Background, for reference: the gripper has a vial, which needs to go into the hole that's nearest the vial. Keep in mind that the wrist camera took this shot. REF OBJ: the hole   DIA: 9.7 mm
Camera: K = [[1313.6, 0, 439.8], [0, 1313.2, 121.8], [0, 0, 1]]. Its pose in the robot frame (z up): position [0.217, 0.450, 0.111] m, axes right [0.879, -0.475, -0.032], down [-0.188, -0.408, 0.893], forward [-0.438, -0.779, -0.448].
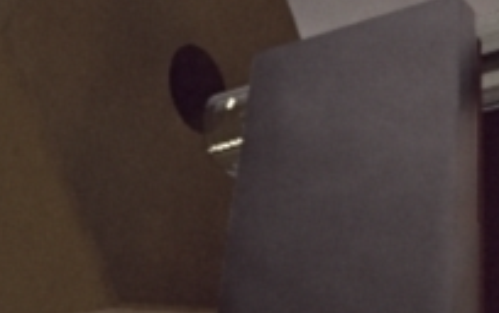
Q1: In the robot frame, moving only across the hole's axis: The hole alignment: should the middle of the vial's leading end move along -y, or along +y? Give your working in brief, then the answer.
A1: Move down in the image ≈ -5.4 mm, along [0.00, -0.54, 0.84]
Move farther from the camera ≈ 0.5 mm, along [0.00, -0.84, -0.54]
y: -5.4 × -0.54 + 0.5 × -0.84 = 2.5 mm
Answer: +y

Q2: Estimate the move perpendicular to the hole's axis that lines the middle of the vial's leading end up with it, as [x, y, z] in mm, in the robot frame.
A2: [0.0, 2.5, -4.9]

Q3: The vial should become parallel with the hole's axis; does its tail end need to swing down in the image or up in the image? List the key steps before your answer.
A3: Leading end at [224, 136]
30 mm back along its center line: [480, 64]
If it were straight, that would be at [479, 78]
The difference has a component of 13.0 px up in the image
At about 10.51 px/mm, that's 13.0 / 10.51 = 1.2 mm
Its tail end leans asin(1.2 / 30) = 2° that way, so its leading end points down in the image
Answer: Down

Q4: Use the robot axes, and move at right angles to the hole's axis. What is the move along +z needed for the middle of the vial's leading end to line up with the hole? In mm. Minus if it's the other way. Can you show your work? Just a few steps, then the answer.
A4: Move down in the image ≈ -5.4 mm, along [0.00, -0.54, 0.84]
Move farther from the camera ≈ 0.5 mm, along [0.00, -0.84, -0.54]
z: -5.4 × 0.84 + 0.5 × -0.54 = -4.8 mm
Answer: -4.8

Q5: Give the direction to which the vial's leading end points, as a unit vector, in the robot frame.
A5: [-1.00, 0.01, 0.05]

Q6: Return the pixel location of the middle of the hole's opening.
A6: [198, 89]

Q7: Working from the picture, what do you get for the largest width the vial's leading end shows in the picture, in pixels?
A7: 84

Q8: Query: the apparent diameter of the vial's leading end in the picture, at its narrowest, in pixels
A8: 46

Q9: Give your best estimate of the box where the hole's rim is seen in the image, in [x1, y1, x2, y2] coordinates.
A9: [168, 44, 226, 134]

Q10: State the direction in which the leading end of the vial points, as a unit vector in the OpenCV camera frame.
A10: [-0.88, 0.23, 0.41]

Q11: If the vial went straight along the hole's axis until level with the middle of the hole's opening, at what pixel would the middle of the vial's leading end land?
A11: [207, 140]
